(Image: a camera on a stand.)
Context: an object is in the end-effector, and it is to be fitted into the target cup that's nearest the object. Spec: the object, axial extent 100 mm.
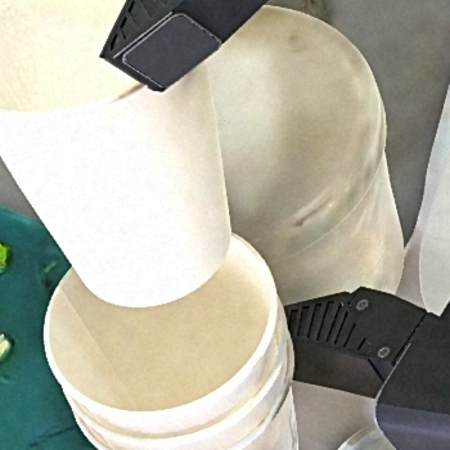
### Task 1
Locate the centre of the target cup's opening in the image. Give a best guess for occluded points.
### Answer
[158, 314]
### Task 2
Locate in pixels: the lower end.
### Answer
[154, 246]
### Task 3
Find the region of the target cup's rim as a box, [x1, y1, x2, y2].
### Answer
[50, 223, 269, 411]
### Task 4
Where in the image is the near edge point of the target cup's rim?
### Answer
[195, 401]
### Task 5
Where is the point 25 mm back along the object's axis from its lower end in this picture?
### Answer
[134, 195]
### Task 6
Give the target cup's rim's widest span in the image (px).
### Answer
226
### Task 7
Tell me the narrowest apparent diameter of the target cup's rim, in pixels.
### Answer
180
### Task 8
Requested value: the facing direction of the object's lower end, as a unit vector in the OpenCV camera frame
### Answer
[0.28, 0.67, 0.69]
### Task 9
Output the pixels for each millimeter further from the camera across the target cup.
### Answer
2.4
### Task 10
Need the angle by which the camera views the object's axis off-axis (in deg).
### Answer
45
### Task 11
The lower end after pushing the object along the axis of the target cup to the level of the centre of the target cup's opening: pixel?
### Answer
[167, 279]
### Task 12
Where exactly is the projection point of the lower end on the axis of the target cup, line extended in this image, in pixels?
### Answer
[144, 282]
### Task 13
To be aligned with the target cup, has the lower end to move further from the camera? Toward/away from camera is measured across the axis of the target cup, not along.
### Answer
No
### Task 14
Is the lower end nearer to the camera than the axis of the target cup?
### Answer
No
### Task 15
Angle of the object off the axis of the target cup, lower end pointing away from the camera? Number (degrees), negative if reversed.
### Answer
-6
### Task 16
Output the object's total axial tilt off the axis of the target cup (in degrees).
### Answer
6
